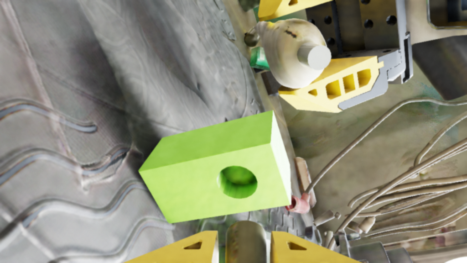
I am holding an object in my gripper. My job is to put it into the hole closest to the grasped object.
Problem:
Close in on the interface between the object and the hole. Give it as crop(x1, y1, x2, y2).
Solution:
crop(170, 93, 340, 263)
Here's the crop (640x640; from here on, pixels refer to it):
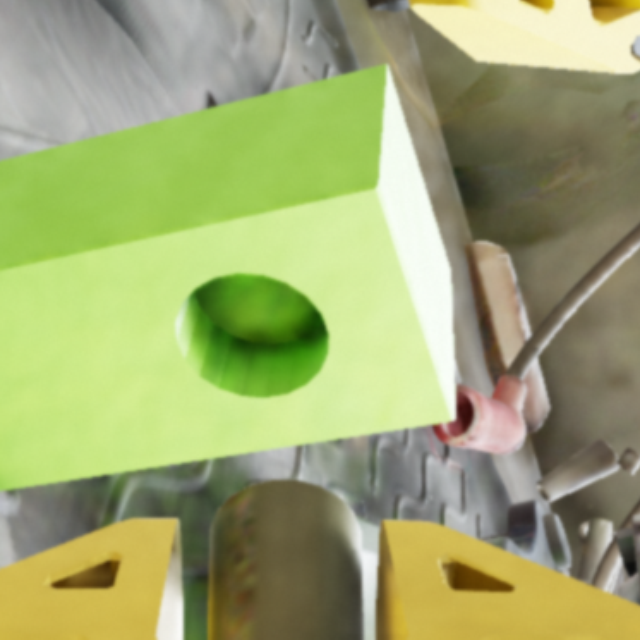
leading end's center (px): (285, 533)
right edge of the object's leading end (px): (360, 543)
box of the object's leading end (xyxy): [210, 476, 360, 587]
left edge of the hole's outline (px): (175, 322)
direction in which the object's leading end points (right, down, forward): [0.03, -0.44, 0.89]
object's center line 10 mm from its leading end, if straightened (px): (271, 627)
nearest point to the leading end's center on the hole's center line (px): (201, 565)
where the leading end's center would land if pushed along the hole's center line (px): (317, 307)

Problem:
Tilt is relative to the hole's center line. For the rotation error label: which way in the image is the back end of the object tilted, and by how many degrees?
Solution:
Right, 6°

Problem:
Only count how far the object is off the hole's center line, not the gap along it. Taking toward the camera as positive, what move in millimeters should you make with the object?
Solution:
-6.4 mm

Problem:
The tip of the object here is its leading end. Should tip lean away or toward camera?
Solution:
toward

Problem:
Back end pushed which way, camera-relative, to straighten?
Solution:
Away from the camera.
